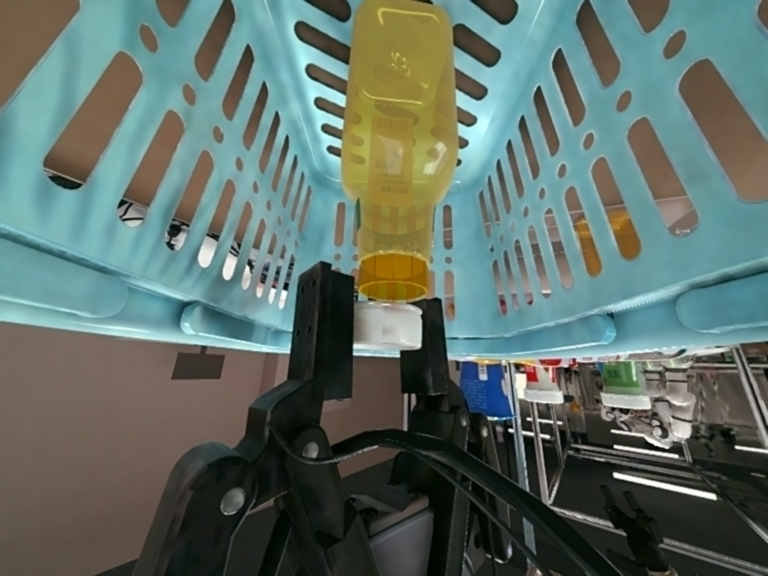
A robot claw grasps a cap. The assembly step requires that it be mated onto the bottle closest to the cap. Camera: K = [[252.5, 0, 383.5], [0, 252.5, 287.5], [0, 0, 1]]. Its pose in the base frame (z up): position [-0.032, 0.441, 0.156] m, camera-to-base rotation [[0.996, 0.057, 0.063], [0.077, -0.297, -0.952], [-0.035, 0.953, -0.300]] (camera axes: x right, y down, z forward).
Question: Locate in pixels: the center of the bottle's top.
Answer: (392, 292)
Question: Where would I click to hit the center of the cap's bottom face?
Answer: (379, 310)
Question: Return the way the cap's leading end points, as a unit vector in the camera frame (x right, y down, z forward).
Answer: [0.03, -0.96, 0.29]
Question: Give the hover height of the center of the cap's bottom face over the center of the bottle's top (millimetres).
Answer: 8.3 mm
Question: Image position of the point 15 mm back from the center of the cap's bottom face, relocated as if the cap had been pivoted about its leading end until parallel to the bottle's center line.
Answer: (378, 343)
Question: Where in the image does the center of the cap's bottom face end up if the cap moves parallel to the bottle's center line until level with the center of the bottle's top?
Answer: (380, 293)
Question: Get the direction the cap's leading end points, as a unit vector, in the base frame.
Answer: [0.00, 0.01, -1.00]
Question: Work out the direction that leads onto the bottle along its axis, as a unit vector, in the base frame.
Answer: [0.00, 0.00, -1.00]
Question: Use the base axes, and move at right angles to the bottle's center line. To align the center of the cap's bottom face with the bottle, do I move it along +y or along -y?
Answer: +y
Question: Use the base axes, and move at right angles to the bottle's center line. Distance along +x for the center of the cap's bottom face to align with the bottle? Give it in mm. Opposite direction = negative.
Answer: 5.7
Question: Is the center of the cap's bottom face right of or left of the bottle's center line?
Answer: Left
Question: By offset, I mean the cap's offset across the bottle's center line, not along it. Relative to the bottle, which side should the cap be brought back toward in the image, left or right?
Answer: Right
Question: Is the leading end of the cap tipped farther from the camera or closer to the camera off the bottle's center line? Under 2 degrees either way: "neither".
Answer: neither
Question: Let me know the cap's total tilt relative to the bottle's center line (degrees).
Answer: 1 degree
